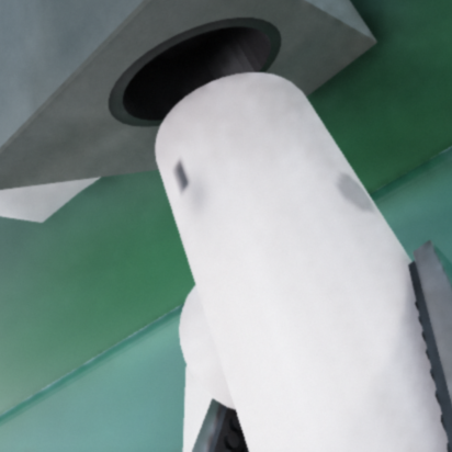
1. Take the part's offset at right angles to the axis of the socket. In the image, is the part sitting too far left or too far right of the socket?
Right
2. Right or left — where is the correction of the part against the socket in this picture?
Left
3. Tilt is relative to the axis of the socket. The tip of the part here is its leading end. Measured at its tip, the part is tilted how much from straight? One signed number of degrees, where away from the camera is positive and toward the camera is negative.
+23°
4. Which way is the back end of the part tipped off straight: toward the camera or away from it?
The back end is tipped toward the camera.
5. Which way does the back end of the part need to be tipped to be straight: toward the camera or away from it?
The back end needs to be tipped away from the camera.
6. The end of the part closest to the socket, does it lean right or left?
It leans right.
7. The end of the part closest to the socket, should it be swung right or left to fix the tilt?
It should be swung left.
